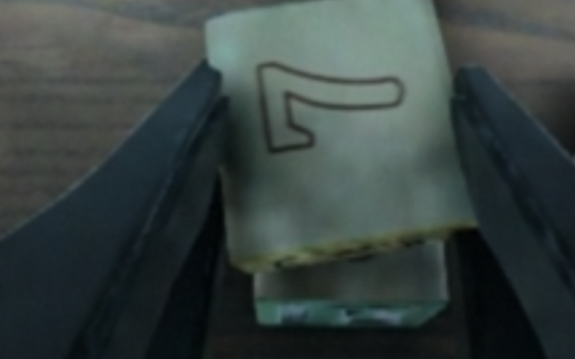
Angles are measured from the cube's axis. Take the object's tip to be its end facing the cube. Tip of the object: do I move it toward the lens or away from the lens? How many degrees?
Toward the lens, 8°
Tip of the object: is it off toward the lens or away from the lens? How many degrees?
Away from the lens, 8°
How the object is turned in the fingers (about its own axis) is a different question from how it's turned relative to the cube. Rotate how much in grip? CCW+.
-11°
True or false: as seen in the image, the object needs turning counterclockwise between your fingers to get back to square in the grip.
False
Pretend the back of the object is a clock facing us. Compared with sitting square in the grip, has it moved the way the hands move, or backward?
It has moved backward, 11°.
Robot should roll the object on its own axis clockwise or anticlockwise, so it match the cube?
clockwise
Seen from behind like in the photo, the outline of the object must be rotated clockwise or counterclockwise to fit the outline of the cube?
clockwise
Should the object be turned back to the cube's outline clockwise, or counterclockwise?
clockwise
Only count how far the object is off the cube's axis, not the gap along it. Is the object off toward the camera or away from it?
away
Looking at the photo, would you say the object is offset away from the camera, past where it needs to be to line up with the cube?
Yes
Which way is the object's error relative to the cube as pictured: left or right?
Left
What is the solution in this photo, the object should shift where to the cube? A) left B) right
B
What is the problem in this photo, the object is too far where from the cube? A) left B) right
A
